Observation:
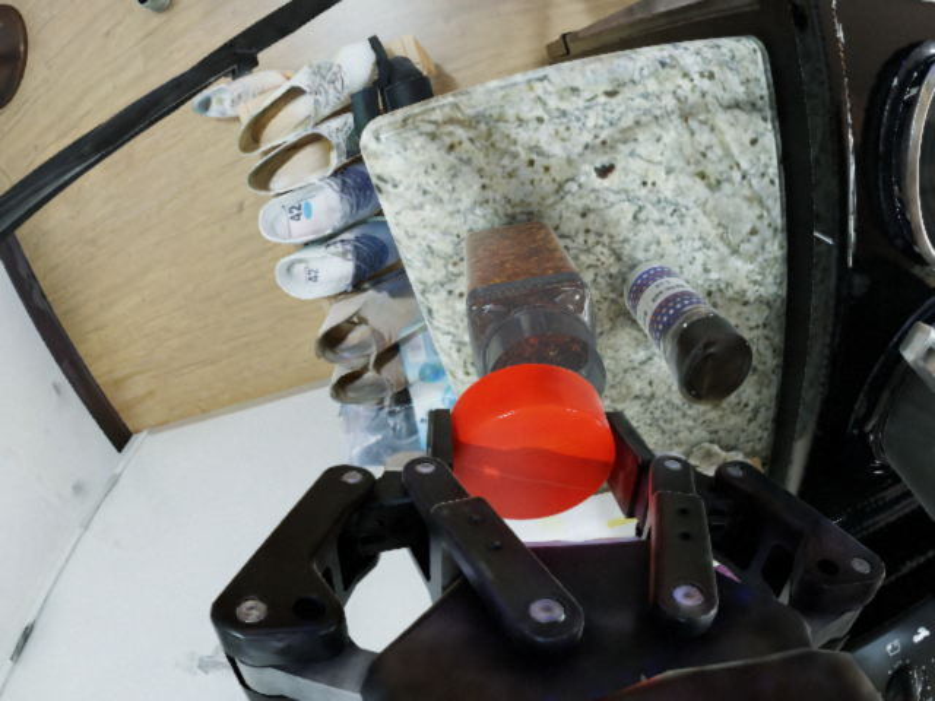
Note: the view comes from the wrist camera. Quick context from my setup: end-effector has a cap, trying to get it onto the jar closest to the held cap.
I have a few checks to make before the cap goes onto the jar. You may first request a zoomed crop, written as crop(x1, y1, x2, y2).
crop(320, 250, 600, 530)
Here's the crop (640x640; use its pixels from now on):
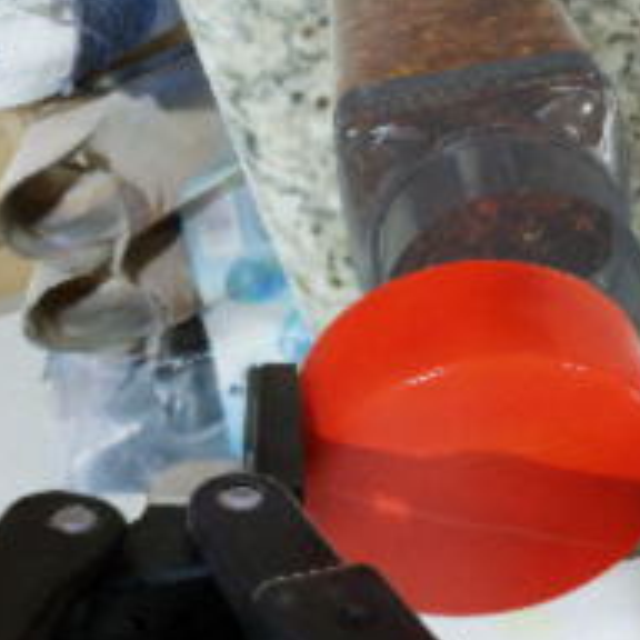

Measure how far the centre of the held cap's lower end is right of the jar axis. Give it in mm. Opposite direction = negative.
-11.0

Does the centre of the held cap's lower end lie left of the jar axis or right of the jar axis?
Left

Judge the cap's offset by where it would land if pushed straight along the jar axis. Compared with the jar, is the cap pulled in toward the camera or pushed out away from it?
Pulled in

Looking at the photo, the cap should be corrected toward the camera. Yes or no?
No

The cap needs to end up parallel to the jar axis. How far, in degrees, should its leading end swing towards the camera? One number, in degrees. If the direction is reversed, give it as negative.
-4

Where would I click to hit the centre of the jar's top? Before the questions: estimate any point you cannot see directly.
[517, 314]

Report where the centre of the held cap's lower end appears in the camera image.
[470, 403]

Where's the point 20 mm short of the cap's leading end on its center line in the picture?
[487, 498]

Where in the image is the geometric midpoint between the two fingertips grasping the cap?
[467, 415]

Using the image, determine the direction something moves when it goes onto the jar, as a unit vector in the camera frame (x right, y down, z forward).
[-0.02, -0.51, 0.86]

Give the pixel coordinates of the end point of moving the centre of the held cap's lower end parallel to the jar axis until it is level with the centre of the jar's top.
[451, 303]

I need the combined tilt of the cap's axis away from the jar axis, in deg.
4°
